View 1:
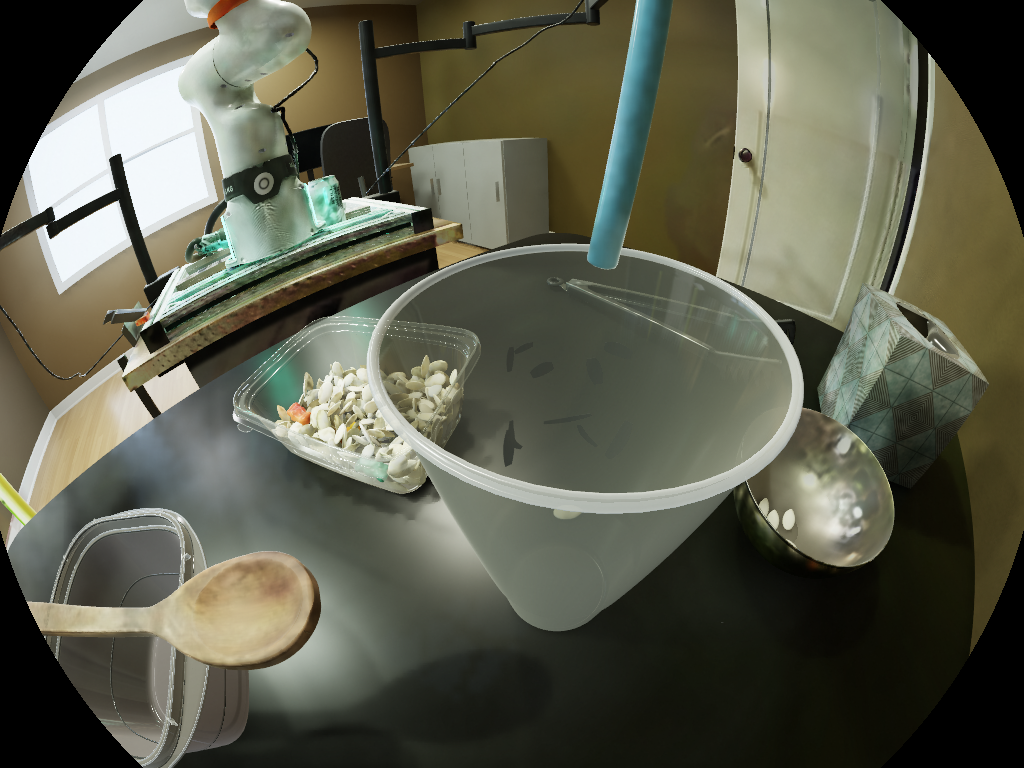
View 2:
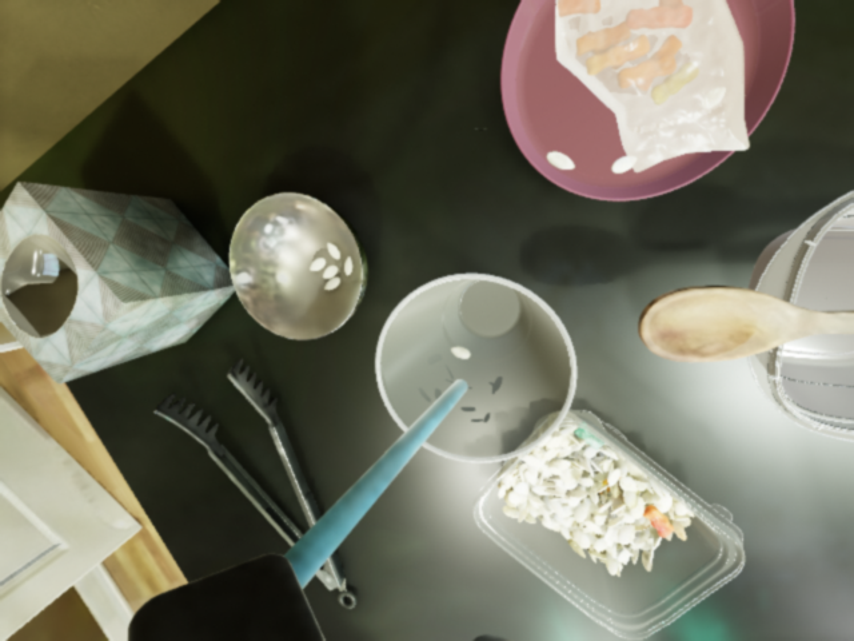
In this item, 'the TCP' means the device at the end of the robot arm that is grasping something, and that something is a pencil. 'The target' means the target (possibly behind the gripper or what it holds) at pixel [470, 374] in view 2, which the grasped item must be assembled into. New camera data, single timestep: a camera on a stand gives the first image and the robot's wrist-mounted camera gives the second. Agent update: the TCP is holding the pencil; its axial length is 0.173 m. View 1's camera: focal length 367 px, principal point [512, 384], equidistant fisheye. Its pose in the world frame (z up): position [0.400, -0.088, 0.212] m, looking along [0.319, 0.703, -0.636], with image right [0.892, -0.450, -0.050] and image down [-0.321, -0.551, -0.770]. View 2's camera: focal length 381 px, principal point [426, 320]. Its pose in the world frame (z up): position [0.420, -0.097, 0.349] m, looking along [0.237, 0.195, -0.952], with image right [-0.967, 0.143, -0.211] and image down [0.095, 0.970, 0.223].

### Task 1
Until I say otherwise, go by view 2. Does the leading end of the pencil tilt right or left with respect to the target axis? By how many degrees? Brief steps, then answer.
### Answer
Leading end at [461, 385]
50 mm back along its center line: [421, 429]
If it were straight, that would be at [443, 442]
The difference has a component of 24.1 px left
At about 2.93 px/mm, that's 24.1 / 2.93 = 8.2 mm
Its tail end leans asin(8.2 / 50) = 9° that way, so its leading end points right
Answer: right, 9 degrees

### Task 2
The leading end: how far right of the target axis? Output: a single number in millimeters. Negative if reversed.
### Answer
-2.4

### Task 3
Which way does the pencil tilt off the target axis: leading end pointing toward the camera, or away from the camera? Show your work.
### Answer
Leading end at [461, 385]
50 mm back along its center line: [421, 429]
If it were straight, that would be at [443, 442]
The difference has a component of 3.7 px toward the camera
At about 2.58 px/mm, that's 3.7 / 2.58 = 1.4 mm
Its tail end leans asin(1.4 / 50) = 2° that way, so its leading end points away from the camera
Answer: away

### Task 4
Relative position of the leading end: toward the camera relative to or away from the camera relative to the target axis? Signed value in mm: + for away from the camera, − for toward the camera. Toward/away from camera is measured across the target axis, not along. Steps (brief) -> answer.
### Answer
View 2: leading end at [461, 385], target at [470, 374]
View 1: leading end at [601, 265], target at [591, 310]
Let g be the gap along the axis, d the offset away from view 2's camera, and s the offset to the right in view 2
s ≈ -2.4 mm
In view 2 it looks 6.4 mm out along the axis: 0.37 g + 0.93 d + 0.02 s = 6.4
In view 1 it looks 10.2 mm out along the axis: 0.88 g + 0.45 d - 0.13 s = 10.2
Solving: g = 9.7 mm, d = 3.1 mm
Answer: +3.1

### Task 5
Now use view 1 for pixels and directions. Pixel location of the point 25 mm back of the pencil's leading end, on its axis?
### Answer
[627, 153]

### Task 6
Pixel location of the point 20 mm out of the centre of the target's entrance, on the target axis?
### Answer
[596, 223]

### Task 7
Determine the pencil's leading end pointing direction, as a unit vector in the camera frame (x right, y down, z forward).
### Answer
[-0.12, 0.75, 0.65]

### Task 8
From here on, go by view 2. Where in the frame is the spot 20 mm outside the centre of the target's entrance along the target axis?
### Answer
[465, 390]

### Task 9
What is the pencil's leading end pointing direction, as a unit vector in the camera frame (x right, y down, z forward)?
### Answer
[0.36, -0.15, 0.92]

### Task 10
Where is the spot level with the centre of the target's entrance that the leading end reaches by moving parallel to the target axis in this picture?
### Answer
[463, 378]

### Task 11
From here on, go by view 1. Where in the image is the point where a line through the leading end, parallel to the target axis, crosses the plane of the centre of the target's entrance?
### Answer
[598, 304]
